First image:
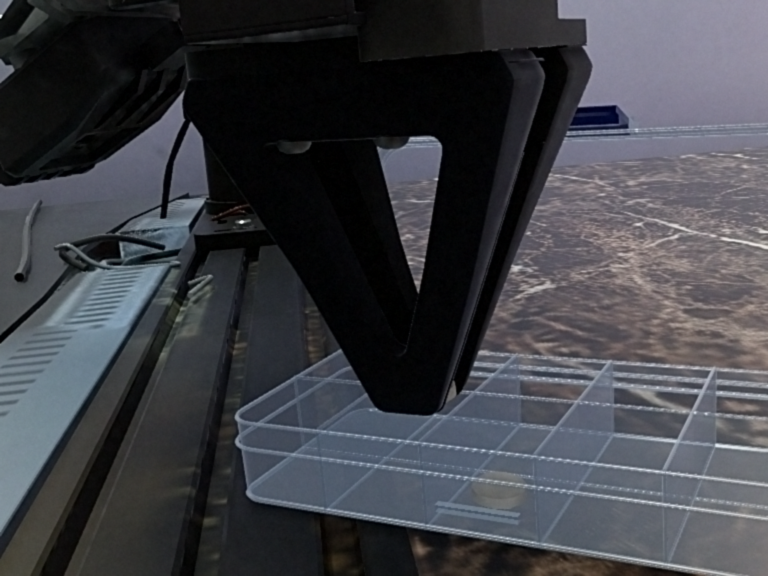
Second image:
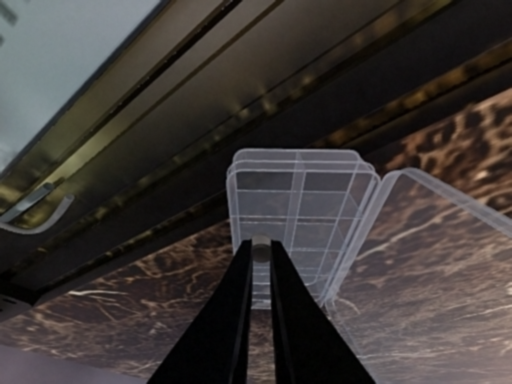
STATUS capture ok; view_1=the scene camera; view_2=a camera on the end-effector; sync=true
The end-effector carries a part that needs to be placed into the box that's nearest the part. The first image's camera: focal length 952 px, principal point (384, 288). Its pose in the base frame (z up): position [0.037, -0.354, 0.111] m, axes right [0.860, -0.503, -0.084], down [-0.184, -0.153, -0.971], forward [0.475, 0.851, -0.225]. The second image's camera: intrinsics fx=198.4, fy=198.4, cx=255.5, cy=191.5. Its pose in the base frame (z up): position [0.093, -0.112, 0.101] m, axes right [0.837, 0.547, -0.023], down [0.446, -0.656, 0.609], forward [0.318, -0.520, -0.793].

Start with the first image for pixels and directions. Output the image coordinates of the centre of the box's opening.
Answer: (398, 410)

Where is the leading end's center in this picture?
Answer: (430, 402)

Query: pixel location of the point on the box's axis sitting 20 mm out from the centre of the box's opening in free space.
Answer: (391, 326)

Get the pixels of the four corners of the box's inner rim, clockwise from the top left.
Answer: (319, 429), (380, 385), (472, 392), (418, 440)

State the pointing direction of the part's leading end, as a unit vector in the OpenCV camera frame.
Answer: [0.15, 0.97, 0.20]

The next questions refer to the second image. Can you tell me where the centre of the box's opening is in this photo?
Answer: (262, 234)

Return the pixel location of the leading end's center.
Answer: (261, 249)

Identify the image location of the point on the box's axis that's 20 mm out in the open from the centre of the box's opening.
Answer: (263, 271)

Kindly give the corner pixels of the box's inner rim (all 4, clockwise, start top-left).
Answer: (231, 216), (295, 217), (290, 249), (234, 248)

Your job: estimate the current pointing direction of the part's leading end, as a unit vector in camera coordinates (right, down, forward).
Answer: [0.04, -0.55, 0.83]

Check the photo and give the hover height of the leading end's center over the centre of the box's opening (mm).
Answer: 2.9

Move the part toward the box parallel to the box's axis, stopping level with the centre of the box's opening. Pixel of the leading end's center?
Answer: (261, 244)

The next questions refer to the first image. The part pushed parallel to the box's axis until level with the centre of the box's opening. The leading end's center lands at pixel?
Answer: (431, 414)

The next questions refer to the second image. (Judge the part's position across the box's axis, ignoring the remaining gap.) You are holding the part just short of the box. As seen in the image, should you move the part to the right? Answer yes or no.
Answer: Yes

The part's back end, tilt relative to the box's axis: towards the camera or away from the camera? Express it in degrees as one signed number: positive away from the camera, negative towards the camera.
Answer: -3.9

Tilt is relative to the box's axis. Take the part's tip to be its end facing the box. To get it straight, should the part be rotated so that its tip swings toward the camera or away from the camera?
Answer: Toward the camera

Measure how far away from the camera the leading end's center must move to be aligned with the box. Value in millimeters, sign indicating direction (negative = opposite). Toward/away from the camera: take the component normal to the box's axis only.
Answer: -8.4
